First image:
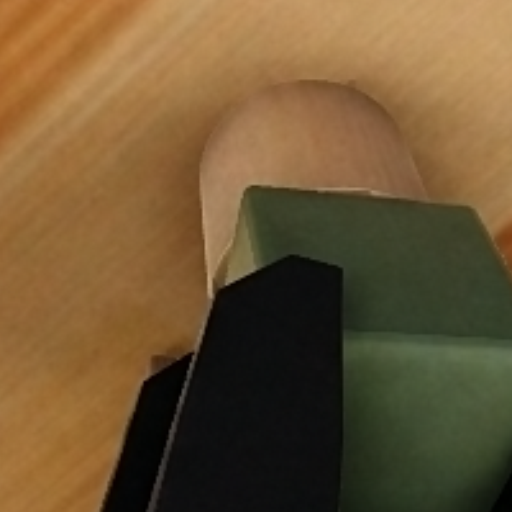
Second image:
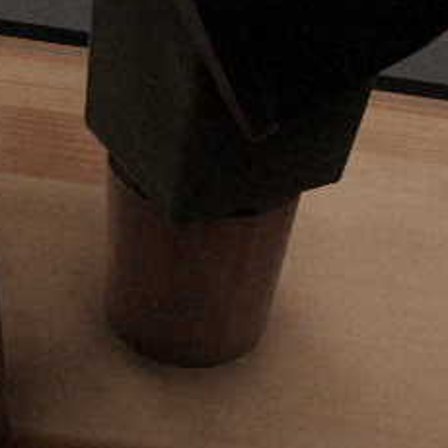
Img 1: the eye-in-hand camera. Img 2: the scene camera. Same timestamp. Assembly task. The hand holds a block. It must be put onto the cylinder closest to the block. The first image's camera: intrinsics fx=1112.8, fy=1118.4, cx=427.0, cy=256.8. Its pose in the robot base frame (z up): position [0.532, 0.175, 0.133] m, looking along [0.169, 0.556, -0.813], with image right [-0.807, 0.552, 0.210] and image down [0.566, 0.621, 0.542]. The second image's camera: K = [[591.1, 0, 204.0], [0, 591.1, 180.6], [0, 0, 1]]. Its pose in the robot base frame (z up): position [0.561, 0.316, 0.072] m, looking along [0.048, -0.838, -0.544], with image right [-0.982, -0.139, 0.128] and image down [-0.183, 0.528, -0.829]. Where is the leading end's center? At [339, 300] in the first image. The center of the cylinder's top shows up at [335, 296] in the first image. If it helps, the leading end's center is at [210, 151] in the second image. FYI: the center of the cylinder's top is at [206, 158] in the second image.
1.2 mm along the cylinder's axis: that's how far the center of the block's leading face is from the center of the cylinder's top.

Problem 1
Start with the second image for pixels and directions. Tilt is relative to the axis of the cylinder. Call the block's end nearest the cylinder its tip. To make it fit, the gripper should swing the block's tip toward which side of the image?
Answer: Right

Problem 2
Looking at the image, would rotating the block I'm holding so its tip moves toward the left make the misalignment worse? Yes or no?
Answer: Yes

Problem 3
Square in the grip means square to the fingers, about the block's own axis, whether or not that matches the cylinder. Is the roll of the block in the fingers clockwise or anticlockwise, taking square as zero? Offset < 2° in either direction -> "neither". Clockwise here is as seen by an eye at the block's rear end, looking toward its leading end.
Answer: Anticlockwise

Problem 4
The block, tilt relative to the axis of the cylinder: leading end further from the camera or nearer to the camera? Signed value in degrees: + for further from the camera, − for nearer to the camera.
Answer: 0.5
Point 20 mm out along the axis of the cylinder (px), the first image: [363, 410]
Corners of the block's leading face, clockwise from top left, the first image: [243, 178], [479, 204], [419, 402], [203, 393]
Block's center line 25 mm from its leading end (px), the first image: [383, 447]
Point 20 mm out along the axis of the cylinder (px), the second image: [227, 23]
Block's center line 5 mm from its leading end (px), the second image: [216, 121]
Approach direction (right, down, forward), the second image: [-0.13, 0.83, 0.54]
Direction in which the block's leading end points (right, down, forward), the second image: [-0.15, 0.82, 0.55]
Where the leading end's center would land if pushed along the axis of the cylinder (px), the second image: [209, 159]
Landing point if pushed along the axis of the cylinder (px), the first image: [337, 294]
